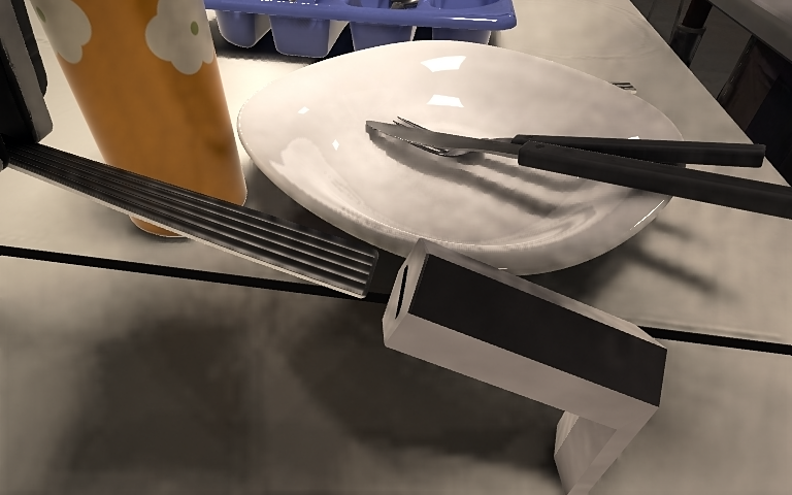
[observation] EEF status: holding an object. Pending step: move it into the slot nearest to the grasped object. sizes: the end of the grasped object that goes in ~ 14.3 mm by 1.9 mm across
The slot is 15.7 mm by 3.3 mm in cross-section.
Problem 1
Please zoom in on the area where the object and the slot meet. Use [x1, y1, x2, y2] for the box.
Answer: [80, 70, 460, 450]
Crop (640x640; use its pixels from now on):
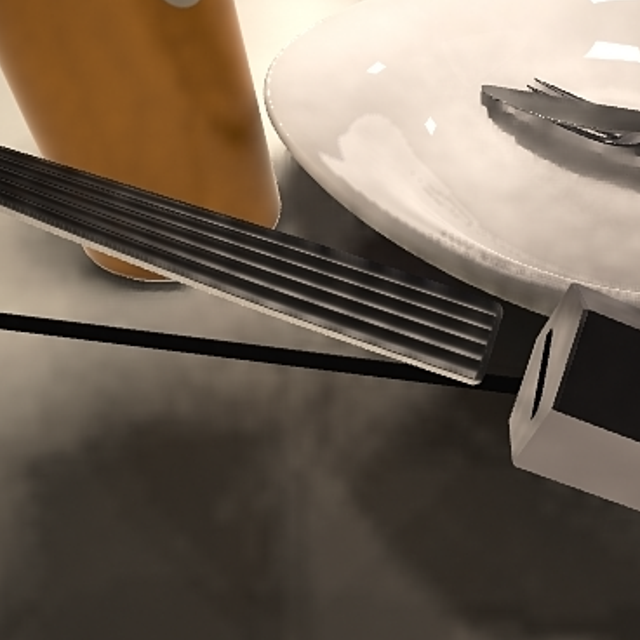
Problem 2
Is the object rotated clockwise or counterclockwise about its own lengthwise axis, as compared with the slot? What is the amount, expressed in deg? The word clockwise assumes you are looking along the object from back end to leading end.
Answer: clockwise, 1.5°
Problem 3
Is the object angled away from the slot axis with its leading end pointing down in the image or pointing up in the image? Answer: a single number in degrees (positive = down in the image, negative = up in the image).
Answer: -2.7
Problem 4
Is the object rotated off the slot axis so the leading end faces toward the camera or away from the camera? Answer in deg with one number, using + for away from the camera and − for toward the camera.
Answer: -6.0
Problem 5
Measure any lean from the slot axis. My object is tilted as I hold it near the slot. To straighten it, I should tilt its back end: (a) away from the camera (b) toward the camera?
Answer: b
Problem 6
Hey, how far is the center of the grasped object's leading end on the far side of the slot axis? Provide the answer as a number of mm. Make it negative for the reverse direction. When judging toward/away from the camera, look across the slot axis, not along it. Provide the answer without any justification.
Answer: -1.3
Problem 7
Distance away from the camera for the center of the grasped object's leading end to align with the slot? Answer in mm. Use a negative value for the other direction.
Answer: 1.3
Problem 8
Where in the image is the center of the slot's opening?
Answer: [543, 369]
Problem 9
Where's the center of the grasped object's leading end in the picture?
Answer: [494, 343]
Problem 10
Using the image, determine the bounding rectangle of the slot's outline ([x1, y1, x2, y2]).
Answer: [531, 327, 552, 420]
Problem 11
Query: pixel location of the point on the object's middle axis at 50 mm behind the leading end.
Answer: [123, 220]
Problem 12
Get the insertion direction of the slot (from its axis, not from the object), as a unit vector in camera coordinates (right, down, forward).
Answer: [0.92, 0.37, 0.16]
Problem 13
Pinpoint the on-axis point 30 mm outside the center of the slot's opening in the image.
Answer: [330, 288]
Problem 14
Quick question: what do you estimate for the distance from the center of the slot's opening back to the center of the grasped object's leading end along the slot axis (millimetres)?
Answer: 7.7 mm
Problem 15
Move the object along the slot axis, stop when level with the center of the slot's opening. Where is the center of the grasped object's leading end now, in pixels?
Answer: [547, 364]
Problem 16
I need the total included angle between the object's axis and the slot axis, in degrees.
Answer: 6.6°
